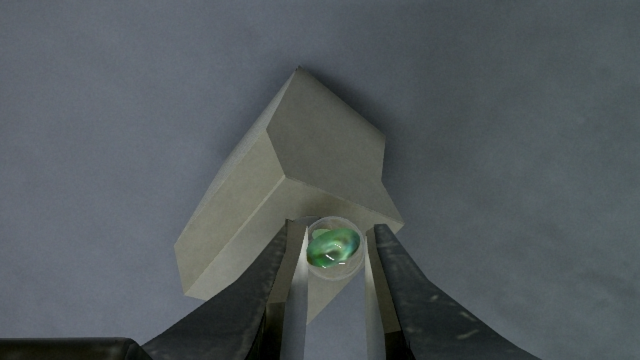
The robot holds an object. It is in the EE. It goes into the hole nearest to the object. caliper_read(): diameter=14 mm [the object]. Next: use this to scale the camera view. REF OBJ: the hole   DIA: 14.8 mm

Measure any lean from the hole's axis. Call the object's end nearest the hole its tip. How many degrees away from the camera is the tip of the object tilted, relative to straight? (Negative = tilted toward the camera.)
-4°

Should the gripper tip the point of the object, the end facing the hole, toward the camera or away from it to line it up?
Away from it

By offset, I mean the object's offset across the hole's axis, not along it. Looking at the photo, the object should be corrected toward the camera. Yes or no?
No

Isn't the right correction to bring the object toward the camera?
No

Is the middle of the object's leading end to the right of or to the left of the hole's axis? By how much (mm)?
Right, 5.6 mm

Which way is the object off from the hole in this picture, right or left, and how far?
Right, 5.6 mm
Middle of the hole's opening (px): [302, 239]
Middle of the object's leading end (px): [323, 225]
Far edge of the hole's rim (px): [310, 257]
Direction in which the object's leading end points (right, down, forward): [-0.32, -0.69, 0.66]
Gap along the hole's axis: 4.6 mm
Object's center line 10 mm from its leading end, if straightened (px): [337, 257]
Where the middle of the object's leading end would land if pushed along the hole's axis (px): [316, 211]
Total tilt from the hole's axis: 4 degrees
